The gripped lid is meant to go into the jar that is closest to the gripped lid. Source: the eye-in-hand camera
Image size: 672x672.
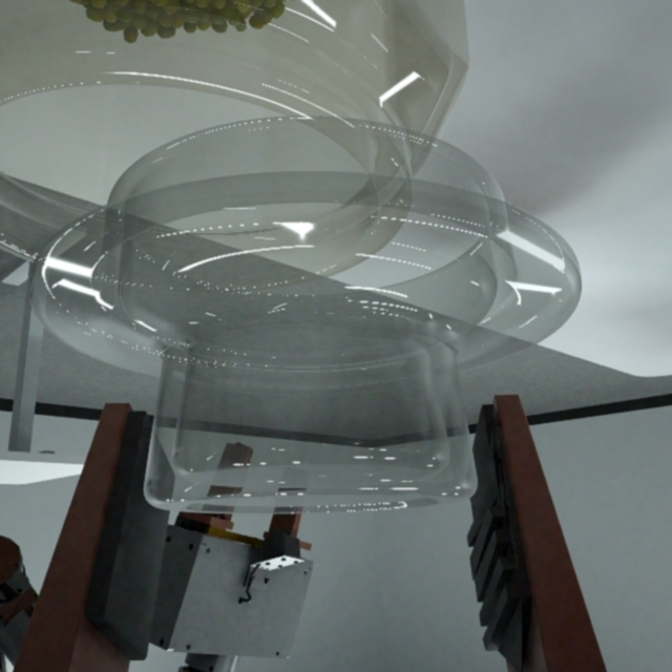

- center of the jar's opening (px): (178, 216)
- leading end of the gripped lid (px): (308, 229)
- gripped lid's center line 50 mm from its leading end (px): (312, 481)
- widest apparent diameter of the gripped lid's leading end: 398 px
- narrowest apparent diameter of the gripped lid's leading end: 185 px
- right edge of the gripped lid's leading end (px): (492, 237)
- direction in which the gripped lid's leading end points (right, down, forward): [-0.02, -0.95, 0.30]
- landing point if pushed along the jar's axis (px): (308, 208)
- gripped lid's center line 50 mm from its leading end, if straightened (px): (311, 481)
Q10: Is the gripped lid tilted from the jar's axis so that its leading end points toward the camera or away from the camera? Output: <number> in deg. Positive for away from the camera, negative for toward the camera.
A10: 1
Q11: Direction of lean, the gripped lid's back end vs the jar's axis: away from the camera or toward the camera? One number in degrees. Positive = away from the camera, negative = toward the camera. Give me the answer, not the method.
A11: -1
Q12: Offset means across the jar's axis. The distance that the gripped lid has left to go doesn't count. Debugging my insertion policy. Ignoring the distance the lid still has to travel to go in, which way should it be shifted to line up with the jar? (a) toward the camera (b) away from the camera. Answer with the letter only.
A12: b
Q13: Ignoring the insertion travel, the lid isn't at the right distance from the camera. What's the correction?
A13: Move it farther from the camera.
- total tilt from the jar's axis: 1 degree
